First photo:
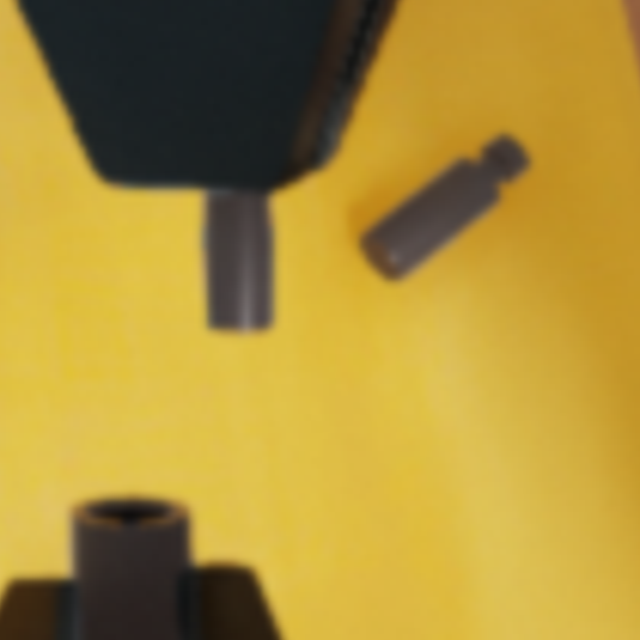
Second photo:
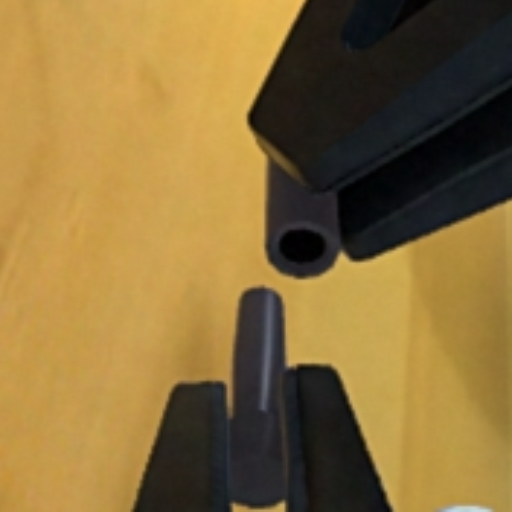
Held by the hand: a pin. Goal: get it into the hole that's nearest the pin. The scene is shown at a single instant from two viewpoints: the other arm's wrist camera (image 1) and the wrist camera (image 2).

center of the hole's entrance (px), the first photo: (130,510)
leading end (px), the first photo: (240,329)
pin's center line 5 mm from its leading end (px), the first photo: (238,257)
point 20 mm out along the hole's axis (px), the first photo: (124,221)
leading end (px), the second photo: (260,303)
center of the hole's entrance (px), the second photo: (301,250)
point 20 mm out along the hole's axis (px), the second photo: (305,438)
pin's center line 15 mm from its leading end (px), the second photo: (256,469)
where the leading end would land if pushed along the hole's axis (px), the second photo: (263,201)
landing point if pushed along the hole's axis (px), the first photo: (245,507)
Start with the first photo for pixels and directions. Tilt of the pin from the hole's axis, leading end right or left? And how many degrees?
right, 0.1°
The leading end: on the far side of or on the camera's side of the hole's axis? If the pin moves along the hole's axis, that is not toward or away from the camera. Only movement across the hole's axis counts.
far side
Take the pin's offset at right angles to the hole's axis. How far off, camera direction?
1 mm too far from the camera.
